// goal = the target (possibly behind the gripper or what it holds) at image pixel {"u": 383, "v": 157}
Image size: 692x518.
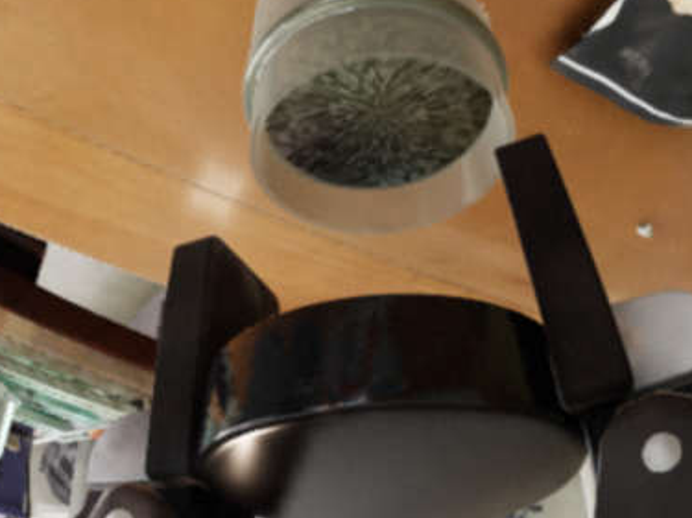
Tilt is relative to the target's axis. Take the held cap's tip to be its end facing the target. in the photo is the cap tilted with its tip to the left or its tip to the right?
right
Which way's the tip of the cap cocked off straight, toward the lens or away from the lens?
Away
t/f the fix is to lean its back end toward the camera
false
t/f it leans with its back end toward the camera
true
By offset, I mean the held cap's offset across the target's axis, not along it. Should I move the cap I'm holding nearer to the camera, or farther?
I should move it nearer.
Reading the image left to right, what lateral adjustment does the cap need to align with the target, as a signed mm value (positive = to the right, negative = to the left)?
+2.4 mm
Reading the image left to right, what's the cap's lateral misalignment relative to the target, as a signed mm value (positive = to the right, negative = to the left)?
-2.4 mm
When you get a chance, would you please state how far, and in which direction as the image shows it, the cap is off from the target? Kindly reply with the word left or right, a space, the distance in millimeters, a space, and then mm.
left 2.4 mm
